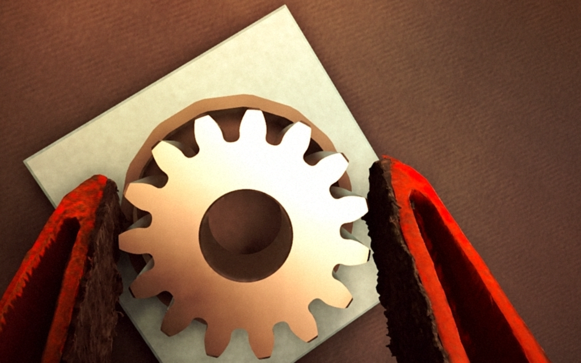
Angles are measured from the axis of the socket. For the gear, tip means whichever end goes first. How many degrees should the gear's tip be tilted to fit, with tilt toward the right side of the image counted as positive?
-6.4°
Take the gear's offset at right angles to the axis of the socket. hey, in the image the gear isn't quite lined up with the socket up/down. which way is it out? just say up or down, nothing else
down
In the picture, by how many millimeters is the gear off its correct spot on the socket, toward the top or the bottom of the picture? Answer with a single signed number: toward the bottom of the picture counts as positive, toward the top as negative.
+1 mm
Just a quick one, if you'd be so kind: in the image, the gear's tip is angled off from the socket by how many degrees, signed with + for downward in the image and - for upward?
-2.7°
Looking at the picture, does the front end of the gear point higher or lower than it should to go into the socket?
higher
